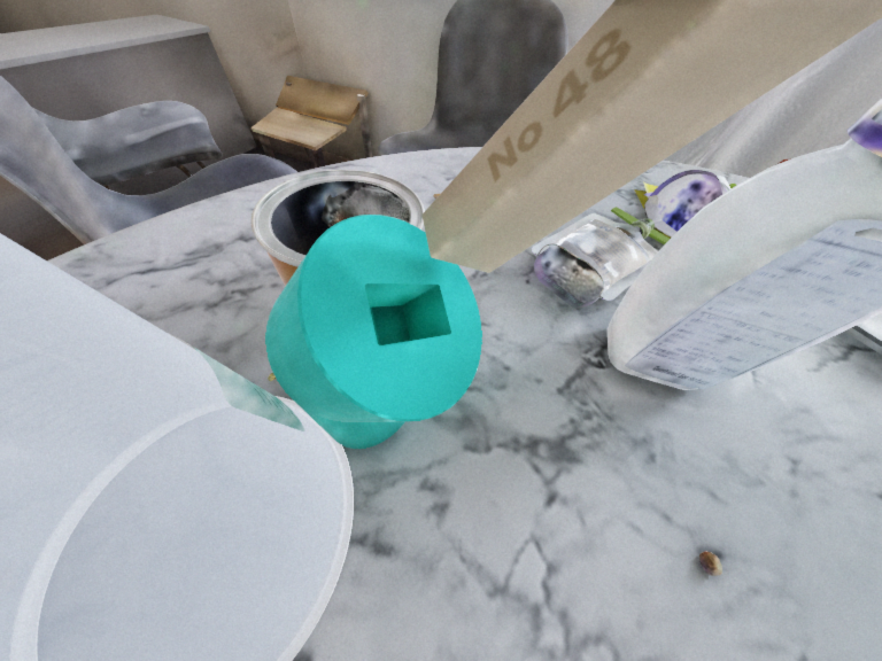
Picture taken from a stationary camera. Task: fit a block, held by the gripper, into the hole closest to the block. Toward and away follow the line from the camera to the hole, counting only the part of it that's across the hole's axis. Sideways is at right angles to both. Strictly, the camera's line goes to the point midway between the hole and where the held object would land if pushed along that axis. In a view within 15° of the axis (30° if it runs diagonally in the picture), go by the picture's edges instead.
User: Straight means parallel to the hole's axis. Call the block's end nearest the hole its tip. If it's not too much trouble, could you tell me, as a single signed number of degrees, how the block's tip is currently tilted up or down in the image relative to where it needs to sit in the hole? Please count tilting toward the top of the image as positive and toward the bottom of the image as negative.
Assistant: -5°
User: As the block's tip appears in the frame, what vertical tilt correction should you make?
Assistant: Tip tilted up
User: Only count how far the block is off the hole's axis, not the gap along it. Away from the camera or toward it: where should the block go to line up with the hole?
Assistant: Toward it
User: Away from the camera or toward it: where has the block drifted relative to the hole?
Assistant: Away from it
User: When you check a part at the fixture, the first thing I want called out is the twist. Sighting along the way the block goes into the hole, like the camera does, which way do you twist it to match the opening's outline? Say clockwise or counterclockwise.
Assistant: counterclockwise
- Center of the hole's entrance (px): (412, 311)
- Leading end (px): (457, 246)
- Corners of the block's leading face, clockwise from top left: (420, 214), (479, 236), (489, 274), (429, 258)
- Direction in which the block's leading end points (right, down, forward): [-0.62, 0.34, 0.71]
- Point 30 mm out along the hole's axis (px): (489, 271)
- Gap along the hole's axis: 12 mm
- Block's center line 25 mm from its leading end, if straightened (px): (528, 198)
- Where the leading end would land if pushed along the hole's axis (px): (432, 263)
